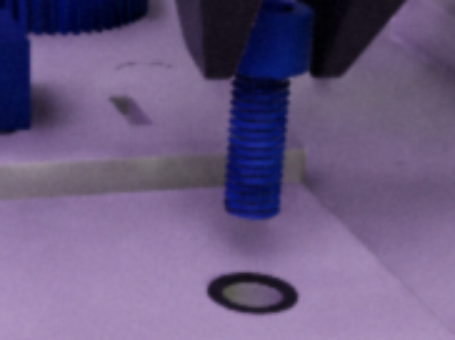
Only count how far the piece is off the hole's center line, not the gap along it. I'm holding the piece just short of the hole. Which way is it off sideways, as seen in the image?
Left.
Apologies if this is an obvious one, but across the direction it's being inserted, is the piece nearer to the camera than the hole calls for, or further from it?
further
